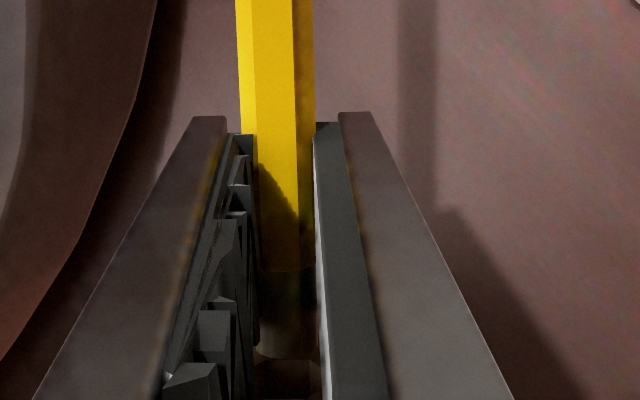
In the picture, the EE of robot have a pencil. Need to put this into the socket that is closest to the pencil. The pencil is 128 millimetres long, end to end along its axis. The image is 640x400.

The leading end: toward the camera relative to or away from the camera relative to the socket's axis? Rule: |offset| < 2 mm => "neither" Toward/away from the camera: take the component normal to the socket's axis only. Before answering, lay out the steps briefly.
Leading end at (286, 345), socket at (284, 378)
Gap along the axis ≈ 2.0 mm
Pushed straight in, it lands at (287, 361)
Its miss has a component of 16.7 px away from the camera
Scale that way ≈ 3.98 px/mm
Offset = 16.7 / 3.98 = 4.2 mm
Answer: Away
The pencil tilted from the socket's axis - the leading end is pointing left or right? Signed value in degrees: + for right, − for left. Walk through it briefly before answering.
Leading end at (286, 345)
30 mm back along its center line: (276, 81)
If it were straight, that would be at (278, 81)
The difference has a component of 1.9 px left
At about 9.46 px/mm, that's 1.9 / 9.46 = 0.2 mm
Its tail end leans asin(0.2 / 30) = 0° that way
Answer: 0
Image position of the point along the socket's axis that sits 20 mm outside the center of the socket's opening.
(278, 200)
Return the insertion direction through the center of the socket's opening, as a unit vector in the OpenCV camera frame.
[0.02, 0.97, 0.22]
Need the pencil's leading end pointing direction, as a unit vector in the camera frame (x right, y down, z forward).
[0.03, 0.98, 0.21]
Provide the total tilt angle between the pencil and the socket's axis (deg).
1
